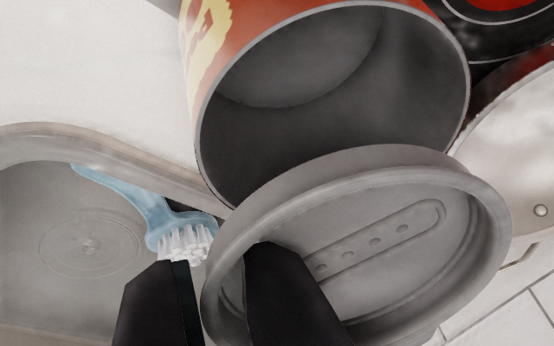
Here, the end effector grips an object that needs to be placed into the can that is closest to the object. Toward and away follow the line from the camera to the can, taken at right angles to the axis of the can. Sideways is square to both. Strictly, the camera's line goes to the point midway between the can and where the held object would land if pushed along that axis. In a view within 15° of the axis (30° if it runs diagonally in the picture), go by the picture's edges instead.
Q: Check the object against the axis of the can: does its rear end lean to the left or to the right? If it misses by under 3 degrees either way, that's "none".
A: none
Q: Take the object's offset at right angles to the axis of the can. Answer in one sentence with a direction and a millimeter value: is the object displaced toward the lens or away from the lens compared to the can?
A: It is displaced 12 mm away from the lens.
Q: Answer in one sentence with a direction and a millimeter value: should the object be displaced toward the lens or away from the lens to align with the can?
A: It should be displaced 12 mm toward the lens.
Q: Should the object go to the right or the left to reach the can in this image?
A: The right
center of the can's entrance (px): [336, 133]
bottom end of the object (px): [345, 249]
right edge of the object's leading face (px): [478, 194]
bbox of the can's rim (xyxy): [199, 4, 465, 224]
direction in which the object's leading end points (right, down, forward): [-0.22, -0.68, 0.70]
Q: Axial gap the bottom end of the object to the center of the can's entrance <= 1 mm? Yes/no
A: no
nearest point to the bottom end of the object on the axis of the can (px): [368, 202]
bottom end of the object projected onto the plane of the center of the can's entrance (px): [318, 180]
